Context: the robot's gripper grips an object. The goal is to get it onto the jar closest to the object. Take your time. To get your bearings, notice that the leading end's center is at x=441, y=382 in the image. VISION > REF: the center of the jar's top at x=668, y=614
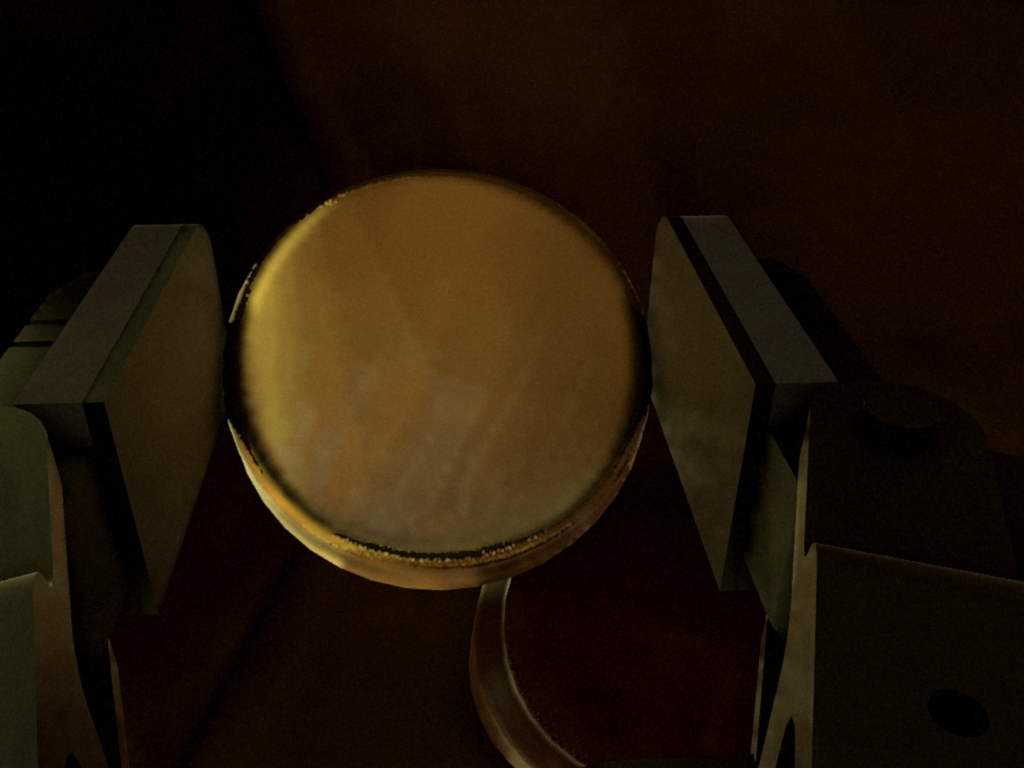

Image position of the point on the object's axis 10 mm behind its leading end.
x=440, y=352

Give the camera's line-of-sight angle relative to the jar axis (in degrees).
15 deg

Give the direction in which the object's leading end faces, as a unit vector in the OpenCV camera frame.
[-0.05, 0.34, 0.94]

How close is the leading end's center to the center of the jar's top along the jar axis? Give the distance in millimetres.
Can't tell exactly from nearly end-on: about 7 to 21 mm. A side view would settle it.

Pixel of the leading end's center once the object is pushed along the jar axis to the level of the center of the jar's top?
x=442, y=429

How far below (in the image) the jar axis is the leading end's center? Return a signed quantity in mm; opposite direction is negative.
-25.5

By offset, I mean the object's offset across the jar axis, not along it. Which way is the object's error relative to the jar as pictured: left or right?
Left

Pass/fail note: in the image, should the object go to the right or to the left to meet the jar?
To the right
